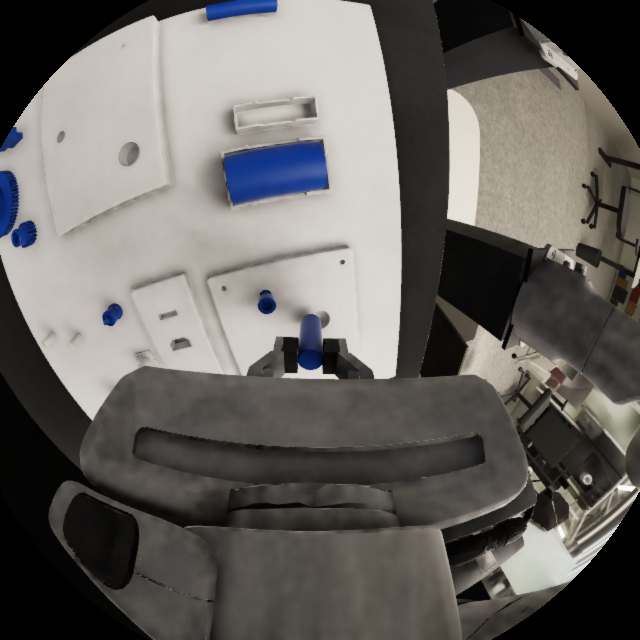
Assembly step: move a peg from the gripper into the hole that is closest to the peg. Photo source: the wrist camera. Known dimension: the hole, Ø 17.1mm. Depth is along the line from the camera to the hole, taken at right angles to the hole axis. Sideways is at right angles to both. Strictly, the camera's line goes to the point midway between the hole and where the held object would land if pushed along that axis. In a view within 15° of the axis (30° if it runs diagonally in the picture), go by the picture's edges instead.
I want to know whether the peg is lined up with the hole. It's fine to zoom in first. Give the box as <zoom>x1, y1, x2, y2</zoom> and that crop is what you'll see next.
<zoom>260, 270, 360, 370</zoom>
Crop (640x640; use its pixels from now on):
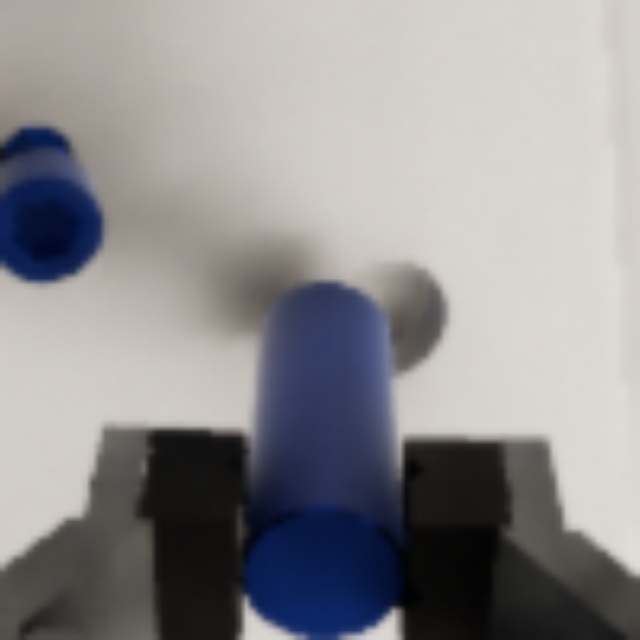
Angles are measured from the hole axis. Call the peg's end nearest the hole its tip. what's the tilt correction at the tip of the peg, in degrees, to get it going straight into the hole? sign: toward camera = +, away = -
+6.8°
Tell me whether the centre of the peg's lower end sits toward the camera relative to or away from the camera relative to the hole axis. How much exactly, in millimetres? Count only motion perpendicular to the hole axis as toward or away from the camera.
Toward, 5.9 mm
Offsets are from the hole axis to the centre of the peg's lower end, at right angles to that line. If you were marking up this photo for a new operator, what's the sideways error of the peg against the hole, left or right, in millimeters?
Left, 7.4 mm
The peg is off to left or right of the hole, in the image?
Left
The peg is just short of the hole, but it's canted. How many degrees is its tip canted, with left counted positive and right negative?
-11.0°
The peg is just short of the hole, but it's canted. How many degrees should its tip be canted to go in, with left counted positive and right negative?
+11.0°
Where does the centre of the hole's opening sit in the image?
(382, 322)
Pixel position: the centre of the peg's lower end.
(324, 338)
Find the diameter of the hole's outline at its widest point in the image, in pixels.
135 px
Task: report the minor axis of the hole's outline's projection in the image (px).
113 px
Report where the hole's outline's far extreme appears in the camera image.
(405, 372)
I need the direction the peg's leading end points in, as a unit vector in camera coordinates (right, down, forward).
[-0.03, -0.46, 0.89]
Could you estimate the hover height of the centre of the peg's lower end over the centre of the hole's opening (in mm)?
7.0 mm
